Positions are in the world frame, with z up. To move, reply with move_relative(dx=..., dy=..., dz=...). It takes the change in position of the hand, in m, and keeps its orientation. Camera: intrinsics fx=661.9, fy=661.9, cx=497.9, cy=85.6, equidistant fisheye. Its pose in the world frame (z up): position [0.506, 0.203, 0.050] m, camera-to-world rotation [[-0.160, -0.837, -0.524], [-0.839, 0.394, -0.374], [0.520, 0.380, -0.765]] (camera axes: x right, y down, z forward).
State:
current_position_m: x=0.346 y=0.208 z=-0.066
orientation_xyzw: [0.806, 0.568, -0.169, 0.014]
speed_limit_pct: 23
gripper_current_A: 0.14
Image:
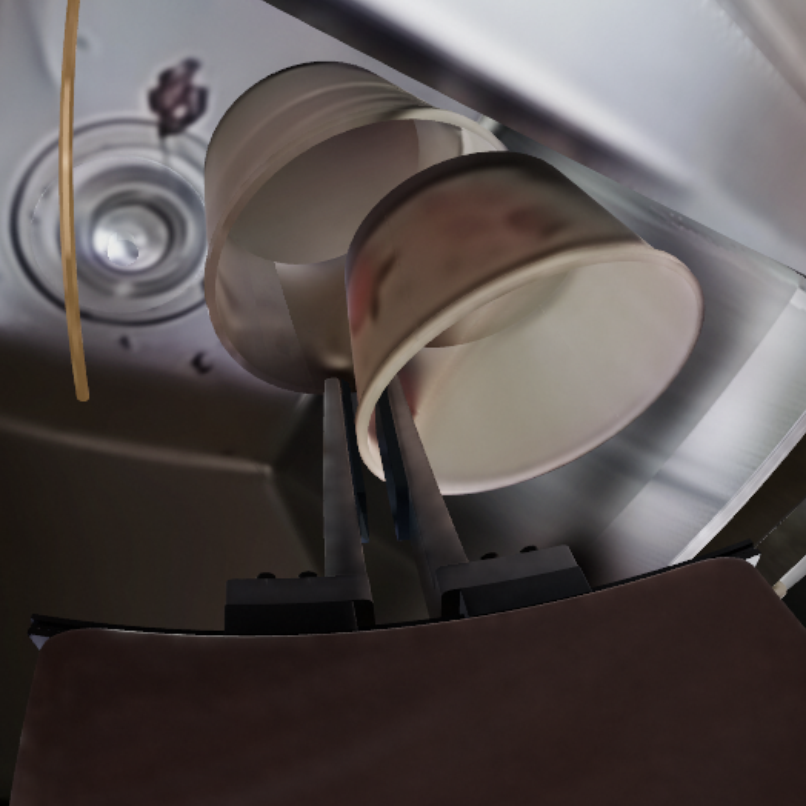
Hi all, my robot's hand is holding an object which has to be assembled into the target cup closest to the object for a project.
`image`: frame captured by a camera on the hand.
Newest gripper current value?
0.14 A
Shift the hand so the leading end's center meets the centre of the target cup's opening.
move_relative(dx=0.001, dy=0.030, dz=-0.013)
